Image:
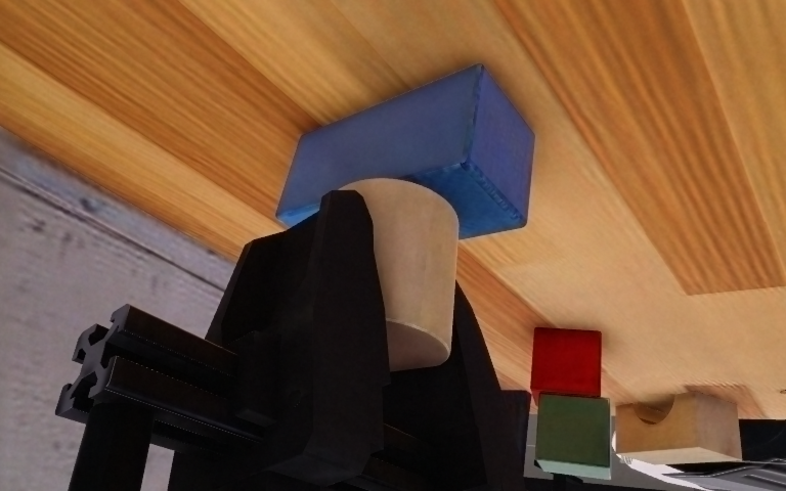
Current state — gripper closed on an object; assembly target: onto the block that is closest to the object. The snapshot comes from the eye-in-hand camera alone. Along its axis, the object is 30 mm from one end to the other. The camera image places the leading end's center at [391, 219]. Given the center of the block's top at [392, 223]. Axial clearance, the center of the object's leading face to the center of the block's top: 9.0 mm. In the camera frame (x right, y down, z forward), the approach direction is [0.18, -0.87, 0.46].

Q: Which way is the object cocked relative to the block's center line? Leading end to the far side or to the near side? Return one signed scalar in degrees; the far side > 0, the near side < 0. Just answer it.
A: 4.8

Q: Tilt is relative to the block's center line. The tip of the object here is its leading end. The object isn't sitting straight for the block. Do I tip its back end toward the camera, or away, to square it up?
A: Away

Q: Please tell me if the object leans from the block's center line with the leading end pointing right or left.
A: left

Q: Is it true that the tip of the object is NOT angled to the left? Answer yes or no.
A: no

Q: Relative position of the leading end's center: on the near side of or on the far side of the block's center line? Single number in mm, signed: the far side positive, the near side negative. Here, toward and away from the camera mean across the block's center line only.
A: -18

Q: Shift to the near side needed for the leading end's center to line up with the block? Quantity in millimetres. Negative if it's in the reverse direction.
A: -18

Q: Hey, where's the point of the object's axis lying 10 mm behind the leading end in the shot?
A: [386, 258]

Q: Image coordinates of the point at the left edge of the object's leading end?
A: [325, 208]

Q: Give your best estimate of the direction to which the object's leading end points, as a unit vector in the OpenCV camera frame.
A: [0.12, -0.84, 0.53]

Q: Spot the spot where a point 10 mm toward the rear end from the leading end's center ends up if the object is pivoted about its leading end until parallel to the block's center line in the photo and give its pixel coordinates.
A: [383, 260]

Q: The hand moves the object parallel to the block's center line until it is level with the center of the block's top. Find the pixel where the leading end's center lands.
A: [398, 185]
